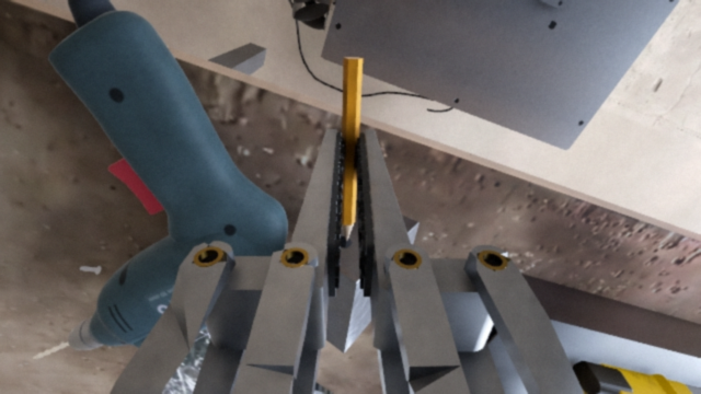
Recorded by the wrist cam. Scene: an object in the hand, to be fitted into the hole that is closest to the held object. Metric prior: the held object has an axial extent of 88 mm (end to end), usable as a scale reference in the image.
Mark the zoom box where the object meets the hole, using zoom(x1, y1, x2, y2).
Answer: zoom(290, 200, 400, 310)
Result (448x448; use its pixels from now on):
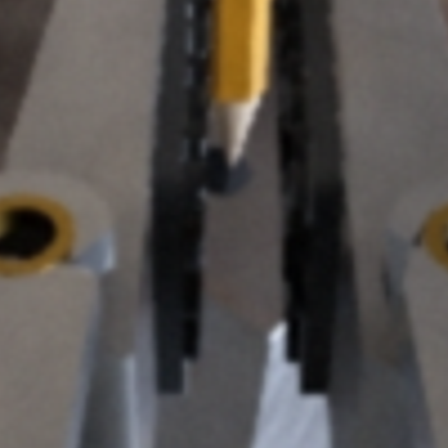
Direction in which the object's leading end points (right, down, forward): [-0.03, 0.87, 0.48]
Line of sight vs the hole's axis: 51.7°
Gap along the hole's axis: 2.8 mm
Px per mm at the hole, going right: 7.7
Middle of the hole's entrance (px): (210, 169)
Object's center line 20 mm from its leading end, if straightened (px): (250, 34)
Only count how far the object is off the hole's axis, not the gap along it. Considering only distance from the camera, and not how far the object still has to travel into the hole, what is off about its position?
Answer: It is too close to the camera
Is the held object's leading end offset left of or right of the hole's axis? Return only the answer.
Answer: Right
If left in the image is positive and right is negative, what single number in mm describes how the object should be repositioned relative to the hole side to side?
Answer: +2.6 mm
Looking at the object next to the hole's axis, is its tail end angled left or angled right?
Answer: Left
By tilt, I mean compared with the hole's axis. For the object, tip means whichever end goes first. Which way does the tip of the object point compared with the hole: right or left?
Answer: Right
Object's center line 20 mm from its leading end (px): (236, 31)
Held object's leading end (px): (231, 166)
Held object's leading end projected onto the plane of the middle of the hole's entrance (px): (228, 183)
